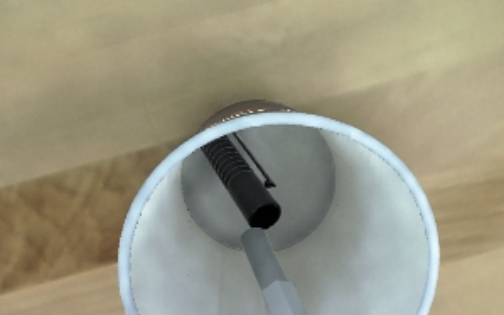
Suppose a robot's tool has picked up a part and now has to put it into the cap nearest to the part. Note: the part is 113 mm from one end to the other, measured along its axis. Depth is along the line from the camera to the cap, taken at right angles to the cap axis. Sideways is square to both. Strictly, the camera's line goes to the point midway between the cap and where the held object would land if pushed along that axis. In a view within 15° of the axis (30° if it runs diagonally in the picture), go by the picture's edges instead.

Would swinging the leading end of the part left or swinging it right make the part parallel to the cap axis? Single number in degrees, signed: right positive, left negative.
-7
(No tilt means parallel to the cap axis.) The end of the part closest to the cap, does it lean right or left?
It leans right.
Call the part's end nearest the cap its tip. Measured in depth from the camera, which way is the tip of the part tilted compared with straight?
Away from the camera
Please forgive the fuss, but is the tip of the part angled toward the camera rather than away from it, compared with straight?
No
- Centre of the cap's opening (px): (265, 216)
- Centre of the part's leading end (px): (253, 237)
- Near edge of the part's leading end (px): (247, 229)
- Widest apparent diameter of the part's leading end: 27 px
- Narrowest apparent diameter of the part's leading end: 19 px
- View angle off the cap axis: 49°
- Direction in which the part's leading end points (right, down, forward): [-0.34, -0.61, 0.72]
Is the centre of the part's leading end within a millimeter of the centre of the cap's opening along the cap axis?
No
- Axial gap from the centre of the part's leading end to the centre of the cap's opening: 5.5 mm
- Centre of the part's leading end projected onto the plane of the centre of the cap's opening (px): (246, 227)
